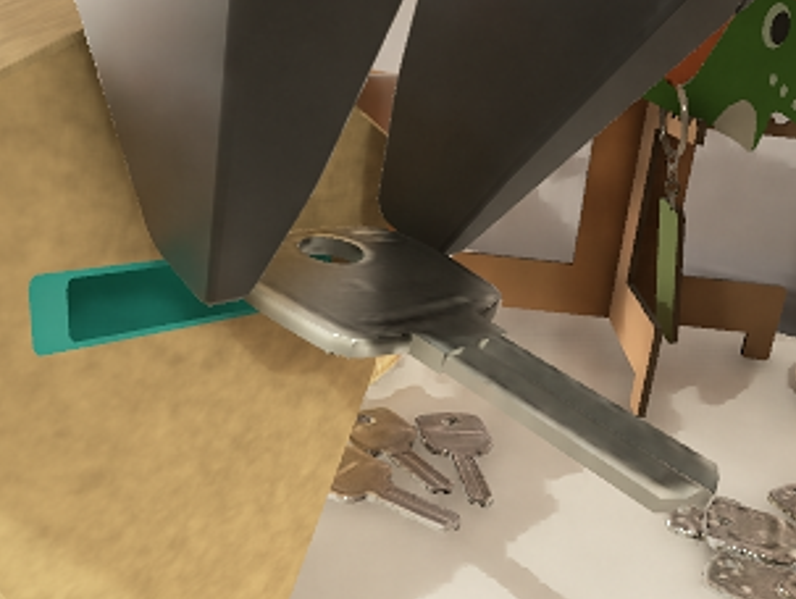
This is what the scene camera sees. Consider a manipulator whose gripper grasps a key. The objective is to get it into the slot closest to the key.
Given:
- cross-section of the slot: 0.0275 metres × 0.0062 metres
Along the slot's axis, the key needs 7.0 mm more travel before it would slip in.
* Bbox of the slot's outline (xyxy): [65, 247, 311, 343]
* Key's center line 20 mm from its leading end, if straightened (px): (441, 292)
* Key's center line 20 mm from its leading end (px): (435, 325)
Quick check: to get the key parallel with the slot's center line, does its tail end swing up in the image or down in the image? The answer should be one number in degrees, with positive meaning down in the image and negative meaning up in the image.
-8
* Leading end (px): (297, 237)
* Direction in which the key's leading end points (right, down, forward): [-0.73, -0.45, 0.52]
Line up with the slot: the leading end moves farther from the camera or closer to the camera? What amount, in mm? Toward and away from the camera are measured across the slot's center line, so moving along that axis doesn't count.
2.3 mm closer
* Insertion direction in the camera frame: [-0.75, -0.30, 0.58]
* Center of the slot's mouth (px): (205, 289)
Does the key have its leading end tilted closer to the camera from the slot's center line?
Yes
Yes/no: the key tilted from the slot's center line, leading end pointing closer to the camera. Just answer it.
Yes
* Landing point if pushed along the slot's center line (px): (256, 222)
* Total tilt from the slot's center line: 9°
